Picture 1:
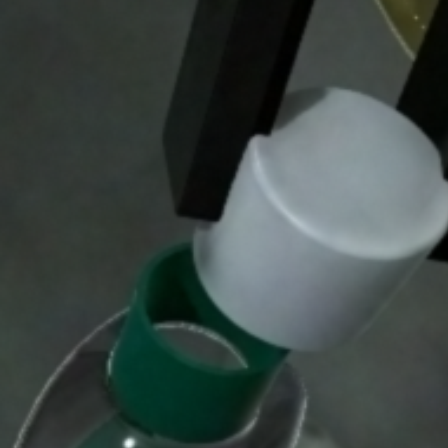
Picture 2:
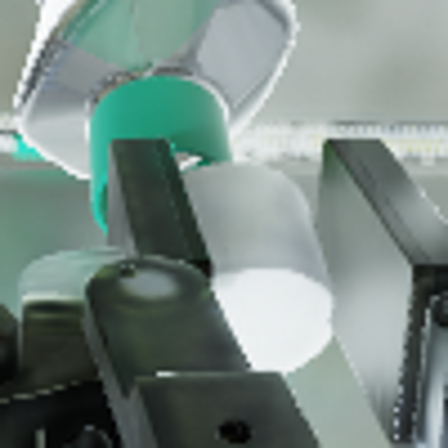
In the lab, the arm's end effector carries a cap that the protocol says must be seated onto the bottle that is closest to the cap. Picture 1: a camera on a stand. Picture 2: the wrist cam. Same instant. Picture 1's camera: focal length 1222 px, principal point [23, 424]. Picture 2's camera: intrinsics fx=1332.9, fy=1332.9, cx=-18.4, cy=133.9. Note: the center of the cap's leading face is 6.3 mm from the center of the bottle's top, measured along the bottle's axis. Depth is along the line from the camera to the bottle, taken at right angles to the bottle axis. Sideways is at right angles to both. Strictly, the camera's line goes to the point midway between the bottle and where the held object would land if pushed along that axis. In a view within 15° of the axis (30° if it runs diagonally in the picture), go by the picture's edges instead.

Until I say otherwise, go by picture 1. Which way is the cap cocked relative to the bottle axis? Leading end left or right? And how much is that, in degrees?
5.3 deg left

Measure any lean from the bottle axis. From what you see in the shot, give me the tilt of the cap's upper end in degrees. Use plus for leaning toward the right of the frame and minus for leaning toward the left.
5.3°

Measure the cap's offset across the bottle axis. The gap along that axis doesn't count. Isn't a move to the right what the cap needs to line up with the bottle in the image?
No

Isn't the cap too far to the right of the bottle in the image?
Yes

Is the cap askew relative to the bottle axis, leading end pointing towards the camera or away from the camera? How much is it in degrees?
0.3 deg away

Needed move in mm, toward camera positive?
4 mm

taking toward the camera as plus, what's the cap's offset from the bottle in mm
-4 mm
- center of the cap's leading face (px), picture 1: [287, 267]
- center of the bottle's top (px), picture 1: [218, 306]
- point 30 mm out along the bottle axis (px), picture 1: [300, 124]
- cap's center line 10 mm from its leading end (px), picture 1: [323, 214]
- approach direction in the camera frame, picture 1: [-0.14, 0.52, 0.84]
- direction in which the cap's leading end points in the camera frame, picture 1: [-0.22, 0.48, 0.85]
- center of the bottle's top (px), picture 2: [165, 202]
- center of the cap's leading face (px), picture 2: [219, 224]
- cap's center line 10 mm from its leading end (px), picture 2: [234, 281]
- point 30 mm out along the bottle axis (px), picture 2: [184, 373]
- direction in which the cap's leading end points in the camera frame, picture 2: [-0.06, -0.68, 0.73]
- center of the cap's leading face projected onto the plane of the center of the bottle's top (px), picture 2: [214, 192]
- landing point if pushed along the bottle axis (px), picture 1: [270, 300]

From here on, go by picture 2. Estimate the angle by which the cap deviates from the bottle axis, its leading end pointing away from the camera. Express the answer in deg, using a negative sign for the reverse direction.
-3.1

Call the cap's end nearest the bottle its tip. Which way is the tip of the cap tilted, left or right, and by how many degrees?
Left, 4.3 degrees

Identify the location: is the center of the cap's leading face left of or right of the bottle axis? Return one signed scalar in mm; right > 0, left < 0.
+7

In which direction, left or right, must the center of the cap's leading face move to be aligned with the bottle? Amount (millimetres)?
7 mm left
